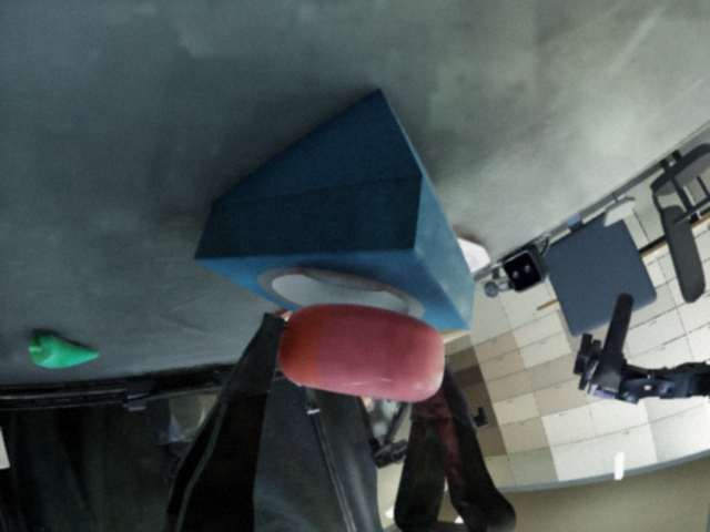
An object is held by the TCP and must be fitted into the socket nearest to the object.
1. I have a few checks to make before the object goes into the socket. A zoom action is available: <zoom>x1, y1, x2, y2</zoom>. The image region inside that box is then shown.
<zoom>200, 70, 640, 510</zoom>
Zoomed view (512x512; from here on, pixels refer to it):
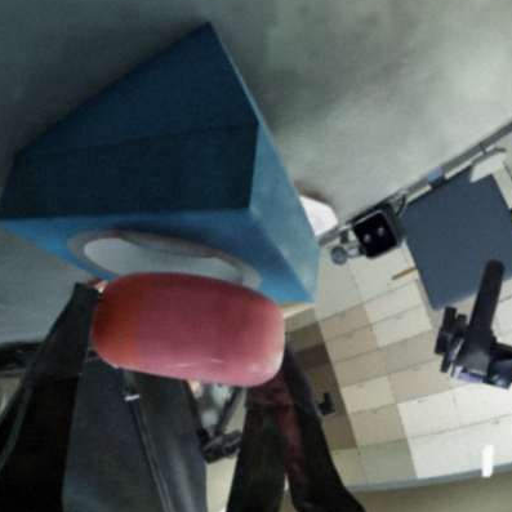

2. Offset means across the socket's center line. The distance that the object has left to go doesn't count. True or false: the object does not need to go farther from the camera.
False

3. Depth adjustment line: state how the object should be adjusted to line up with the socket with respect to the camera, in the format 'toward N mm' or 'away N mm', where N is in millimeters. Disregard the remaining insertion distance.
away 30.8 mm

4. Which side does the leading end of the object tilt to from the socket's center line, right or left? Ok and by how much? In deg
Left, 1°

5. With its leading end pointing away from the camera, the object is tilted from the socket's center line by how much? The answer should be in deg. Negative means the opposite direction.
1

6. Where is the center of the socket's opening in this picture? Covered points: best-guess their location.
(163, 268)

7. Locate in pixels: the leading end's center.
(194, 293)

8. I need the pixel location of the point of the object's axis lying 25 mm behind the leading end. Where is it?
(182, 372)

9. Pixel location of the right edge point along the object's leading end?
(273, 305)

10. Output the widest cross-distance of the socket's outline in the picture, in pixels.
162 px

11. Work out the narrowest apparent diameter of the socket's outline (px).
43 px

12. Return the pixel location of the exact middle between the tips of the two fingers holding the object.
(186, 308)

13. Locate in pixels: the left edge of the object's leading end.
(114, 279)

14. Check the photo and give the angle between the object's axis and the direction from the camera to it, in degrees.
77°

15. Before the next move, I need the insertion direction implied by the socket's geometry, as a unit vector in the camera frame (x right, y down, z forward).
[0.18, -0.92, 0.35]

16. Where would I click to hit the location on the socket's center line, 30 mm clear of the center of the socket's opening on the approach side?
(148, 343)

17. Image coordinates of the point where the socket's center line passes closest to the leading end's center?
(156, 303)

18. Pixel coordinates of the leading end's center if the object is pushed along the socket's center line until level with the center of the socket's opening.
(202, 251)
